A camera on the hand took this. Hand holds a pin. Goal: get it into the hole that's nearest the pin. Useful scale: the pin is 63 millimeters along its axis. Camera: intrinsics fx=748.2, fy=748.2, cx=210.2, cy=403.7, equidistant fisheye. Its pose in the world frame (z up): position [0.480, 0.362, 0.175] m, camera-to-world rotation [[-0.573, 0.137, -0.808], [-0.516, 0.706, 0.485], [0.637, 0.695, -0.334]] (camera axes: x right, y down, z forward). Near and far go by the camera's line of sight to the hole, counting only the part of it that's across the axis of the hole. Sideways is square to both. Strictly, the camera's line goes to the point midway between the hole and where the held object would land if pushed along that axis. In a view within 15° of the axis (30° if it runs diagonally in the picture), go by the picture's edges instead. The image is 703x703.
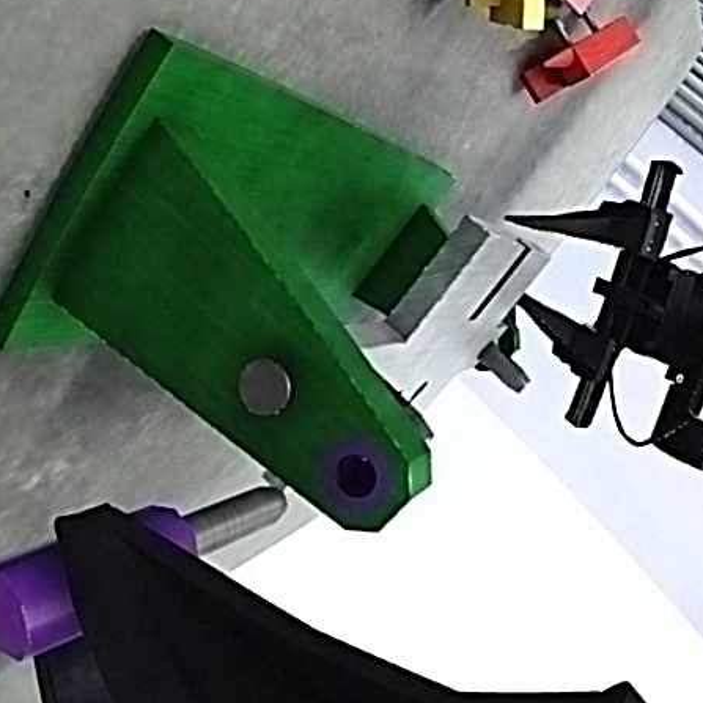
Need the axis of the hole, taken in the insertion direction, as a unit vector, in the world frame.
[-1.00, 0.00, 0.01]
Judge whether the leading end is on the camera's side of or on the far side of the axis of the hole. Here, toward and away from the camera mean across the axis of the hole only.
far side
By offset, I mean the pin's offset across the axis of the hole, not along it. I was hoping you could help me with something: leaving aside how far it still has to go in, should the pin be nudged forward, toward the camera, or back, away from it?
forward
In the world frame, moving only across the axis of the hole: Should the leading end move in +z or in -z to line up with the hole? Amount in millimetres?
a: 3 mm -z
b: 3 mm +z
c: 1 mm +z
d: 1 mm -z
b
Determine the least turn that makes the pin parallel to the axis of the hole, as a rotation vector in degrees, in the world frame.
[0, -4, -7]
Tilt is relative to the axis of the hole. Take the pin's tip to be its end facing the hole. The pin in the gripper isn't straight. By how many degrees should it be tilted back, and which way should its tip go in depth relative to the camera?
8°, tip away from the camera
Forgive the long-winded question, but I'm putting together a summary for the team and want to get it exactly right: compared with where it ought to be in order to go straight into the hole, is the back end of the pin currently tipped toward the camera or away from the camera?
Away
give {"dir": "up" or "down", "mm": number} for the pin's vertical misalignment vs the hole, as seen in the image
{"dir": "up", "mm": 3}
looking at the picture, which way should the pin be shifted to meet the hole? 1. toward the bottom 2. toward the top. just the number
1
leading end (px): (276, 500)
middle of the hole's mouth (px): (356, 476)
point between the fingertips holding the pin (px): (52, 542)
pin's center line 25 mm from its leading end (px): (186, 538)
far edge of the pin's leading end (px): (265, 506)
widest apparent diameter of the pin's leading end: 34 px
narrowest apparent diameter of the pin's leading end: 25 px
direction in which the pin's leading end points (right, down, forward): [0.68, -0.17, 0.71]
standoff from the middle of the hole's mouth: 31 mm
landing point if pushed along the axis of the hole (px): (345, 468)
